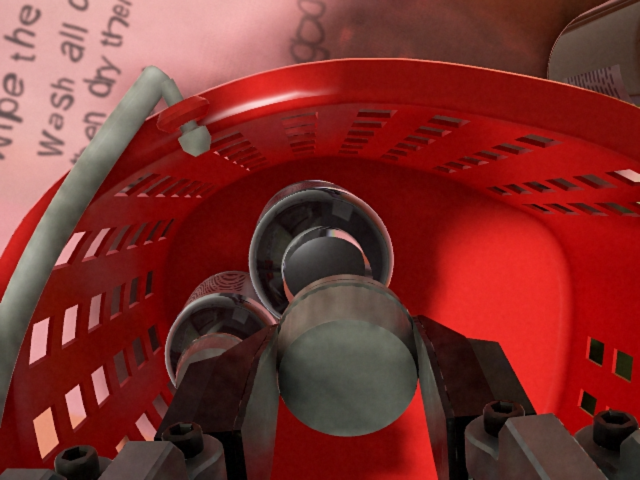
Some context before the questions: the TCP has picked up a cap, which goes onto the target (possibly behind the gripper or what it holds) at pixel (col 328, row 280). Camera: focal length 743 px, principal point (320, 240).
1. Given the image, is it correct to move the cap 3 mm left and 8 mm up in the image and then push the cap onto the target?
Not yet. Swing the cap's back end 4 degrees right and 17 degrees up in the image, pivoting on its leading end. Then make that move, and push it straight on.
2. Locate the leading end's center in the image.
(345, 331)
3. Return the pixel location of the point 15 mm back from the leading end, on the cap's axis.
(347, 369)
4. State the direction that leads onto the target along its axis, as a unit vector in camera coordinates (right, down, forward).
[-0.05, -0.12, 0.99]
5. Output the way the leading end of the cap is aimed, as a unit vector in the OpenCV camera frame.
[0.01, -0.40, 0.92]
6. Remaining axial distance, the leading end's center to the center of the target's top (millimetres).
Unclear when looking along the axis: roughly 6 to 25 mm. A look from the side would help.
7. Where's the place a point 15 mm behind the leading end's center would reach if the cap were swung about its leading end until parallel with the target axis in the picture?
(352, 349)
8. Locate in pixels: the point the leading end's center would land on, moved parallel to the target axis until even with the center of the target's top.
(339, 313)
